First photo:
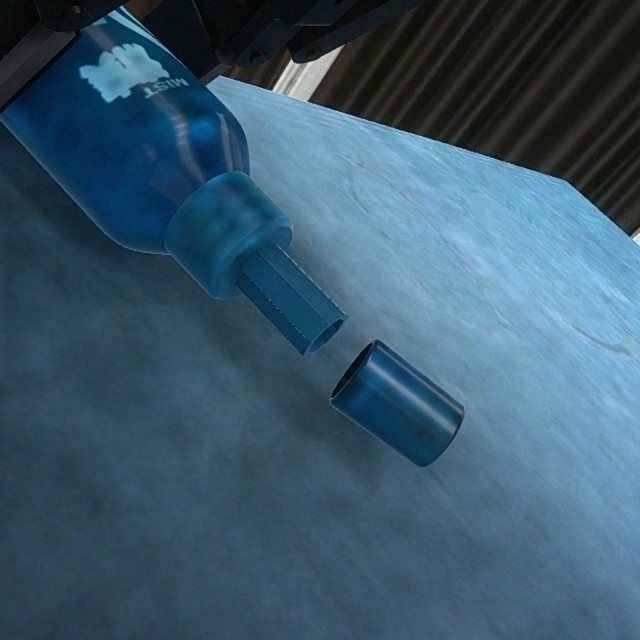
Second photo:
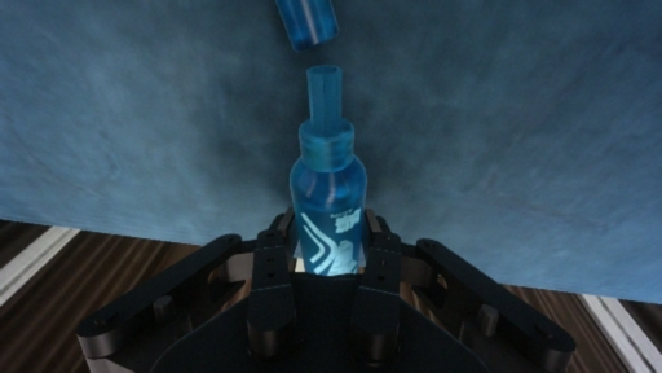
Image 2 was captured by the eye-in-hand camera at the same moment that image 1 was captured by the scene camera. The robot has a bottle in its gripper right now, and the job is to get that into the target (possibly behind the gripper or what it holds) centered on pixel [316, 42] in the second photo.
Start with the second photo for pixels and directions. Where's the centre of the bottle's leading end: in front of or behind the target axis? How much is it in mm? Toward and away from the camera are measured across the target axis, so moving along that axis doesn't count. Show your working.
The second photo: leading end at [324, 69], target at [316, 42]
The first photo: leading end at [326, 335], target at [351, 370]
Let g be the gap along the axis, d the offset away from the second photo's camera, and s the offset to the right in the second photo
s ≈ -0.5 mm
In the second photo it looks 9.4 mm out along the axis: 0.99 g - 0.14 d = 9.4
In the first photo it looks -2.7 mm across the axis (down is positive): 0.79 d + 0.62 s = -2.7
Solving: g = 9.1 mm, d = -3.0 mm
=> In front, 3.0 mm

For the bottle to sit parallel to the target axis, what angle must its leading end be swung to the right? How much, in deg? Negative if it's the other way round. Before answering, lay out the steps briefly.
Leading end at [324, 69]
50 mm back along its center line: [328, 172]
If it were straight, that would be at [356, 168]
The difference has a component of 28.4 px to the left
At about 1.92 px/mm, that's 28.4 / 1.92 = 14.8 mm
Its rear end leans asin(14.8 / 50) = 17° that way, so its leading end points to the right
=> -17
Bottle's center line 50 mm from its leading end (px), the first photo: [180, 186]
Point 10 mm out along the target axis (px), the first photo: [315, 343]
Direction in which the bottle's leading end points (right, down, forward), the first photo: [0.68, 0.70, -0.23]
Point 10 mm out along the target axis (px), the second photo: [325, 69]
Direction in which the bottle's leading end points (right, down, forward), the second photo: [-0.02, -0.75, -0.66]
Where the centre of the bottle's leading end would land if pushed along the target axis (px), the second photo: [315, 43]
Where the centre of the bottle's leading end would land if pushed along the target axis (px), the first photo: [359, 360]
